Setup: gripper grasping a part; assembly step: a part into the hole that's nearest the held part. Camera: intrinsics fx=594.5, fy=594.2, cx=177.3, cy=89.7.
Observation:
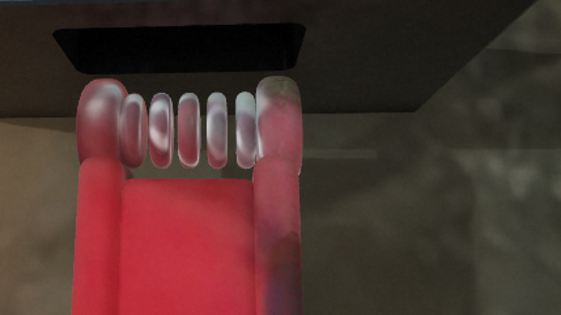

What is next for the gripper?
Swing the part's rear end 3 degrees nearer to the camera, pivoting on its leading end. Shift the part 2.0 mm to the left and 8.1 mm nearer to the camera. Then slide it straight in.
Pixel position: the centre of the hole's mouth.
(181, 51)
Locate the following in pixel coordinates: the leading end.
(190, 79)
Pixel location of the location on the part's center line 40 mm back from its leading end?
(189, 287)
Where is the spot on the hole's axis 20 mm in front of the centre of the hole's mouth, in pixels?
(180, 154)
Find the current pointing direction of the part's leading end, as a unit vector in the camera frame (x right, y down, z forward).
[0.01, -0.97, 0.26]
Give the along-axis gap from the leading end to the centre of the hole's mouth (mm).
2.8 mm
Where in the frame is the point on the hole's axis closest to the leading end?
(180, 65)
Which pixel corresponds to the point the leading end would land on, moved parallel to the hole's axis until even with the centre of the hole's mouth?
(190, 66)
